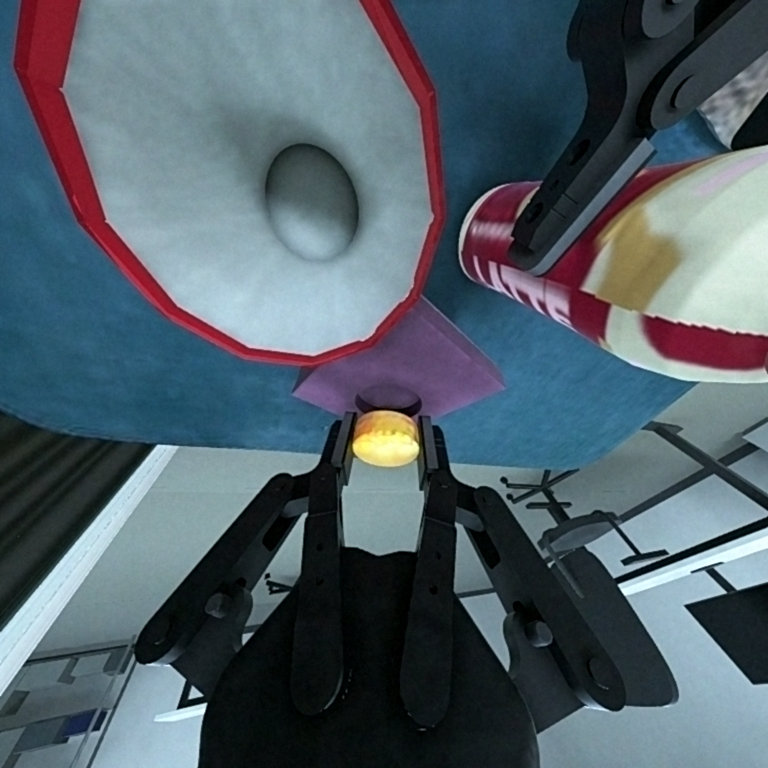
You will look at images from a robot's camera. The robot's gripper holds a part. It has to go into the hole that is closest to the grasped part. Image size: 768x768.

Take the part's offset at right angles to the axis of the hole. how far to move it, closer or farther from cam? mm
closer, 3.2 mm
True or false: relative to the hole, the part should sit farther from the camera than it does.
False
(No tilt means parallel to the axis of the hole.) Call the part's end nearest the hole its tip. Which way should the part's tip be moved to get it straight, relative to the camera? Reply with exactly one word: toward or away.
toward
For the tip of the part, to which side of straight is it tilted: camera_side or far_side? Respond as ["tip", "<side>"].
["tip", "far_side"]
